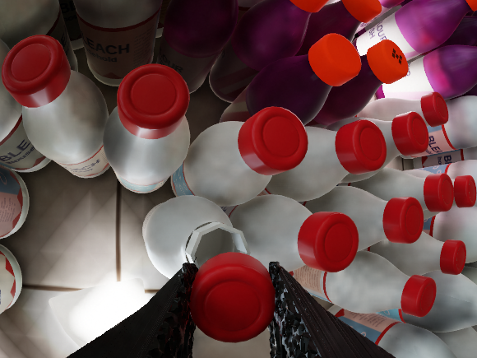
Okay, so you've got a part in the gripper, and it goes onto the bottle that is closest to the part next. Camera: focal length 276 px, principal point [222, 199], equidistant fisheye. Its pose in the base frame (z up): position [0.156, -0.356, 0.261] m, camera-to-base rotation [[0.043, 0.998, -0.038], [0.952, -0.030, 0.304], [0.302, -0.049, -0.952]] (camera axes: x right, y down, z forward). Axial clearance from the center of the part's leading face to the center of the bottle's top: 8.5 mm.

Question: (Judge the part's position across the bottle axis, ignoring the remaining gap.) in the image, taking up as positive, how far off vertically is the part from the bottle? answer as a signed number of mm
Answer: -12 mm
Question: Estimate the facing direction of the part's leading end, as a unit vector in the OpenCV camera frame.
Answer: [0.04, -0.06, 1.00]
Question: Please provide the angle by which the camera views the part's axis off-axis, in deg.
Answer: 23°
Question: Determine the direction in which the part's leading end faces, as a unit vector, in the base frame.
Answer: [-0.10, 0.34, -0.93]
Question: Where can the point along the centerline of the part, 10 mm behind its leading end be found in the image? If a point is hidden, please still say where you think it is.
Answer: [232, 302]
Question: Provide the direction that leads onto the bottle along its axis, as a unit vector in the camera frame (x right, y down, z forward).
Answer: [-0.30, 0.05, 0.95]
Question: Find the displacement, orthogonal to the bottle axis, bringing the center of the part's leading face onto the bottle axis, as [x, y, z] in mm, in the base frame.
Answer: [-12.5, -1.0, 0.0]
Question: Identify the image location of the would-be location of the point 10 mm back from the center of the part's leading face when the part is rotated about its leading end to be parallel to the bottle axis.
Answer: [242, 298]
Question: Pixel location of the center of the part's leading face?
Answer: [232, 290]
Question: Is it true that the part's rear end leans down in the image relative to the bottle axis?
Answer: yes
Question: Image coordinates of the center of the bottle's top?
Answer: [221, 254]
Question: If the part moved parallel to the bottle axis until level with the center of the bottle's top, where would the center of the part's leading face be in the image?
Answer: [225, 285]
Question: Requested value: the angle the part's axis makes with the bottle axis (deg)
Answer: 21°
